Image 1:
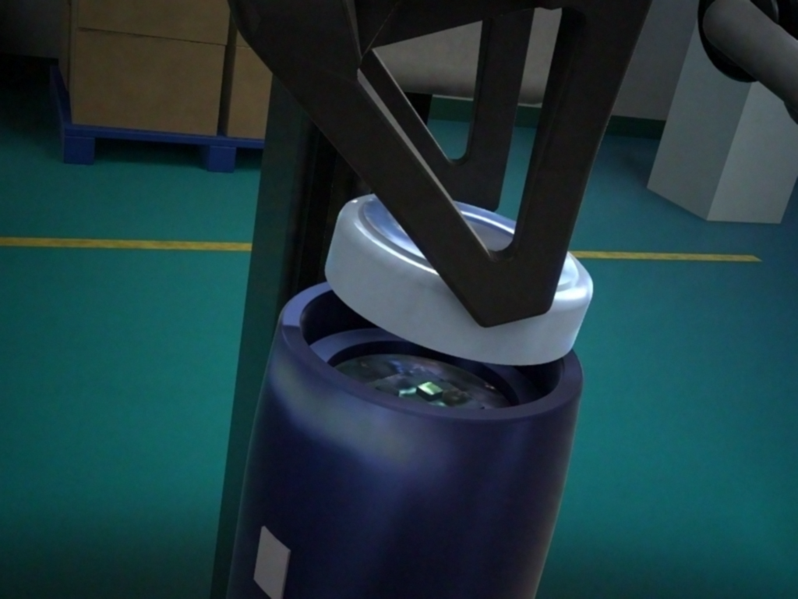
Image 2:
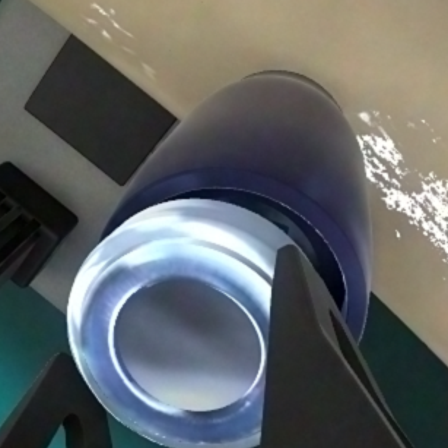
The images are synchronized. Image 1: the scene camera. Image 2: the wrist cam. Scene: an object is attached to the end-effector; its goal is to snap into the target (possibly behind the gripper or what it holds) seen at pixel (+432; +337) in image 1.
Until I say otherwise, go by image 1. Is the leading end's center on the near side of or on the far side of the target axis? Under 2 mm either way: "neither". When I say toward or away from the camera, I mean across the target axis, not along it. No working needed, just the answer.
far side

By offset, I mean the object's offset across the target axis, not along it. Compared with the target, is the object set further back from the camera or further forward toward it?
Further back

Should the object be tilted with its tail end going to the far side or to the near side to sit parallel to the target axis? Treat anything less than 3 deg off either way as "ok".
ok

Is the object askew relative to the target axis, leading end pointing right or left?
left

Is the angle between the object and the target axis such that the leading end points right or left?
left

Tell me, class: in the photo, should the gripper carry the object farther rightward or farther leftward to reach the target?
It should carry it farther leftward.
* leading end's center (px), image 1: (450, 298)
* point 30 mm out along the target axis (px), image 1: (458, 217)
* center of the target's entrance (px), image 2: (224, 305)
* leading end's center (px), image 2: (203, 320)
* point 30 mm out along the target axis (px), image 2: (200, 375)
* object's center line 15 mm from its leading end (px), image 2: (186, 350)
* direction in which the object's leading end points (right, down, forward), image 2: [0.33, -0.41, 0.85]
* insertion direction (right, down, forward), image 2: [0.29, -0.49, 0.82]
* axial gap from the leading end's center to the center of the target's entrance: 9.5 mm
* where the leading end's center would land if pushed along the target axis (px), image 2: (210, 300)
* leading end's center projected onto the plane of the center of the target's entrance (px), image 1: (442, 334)
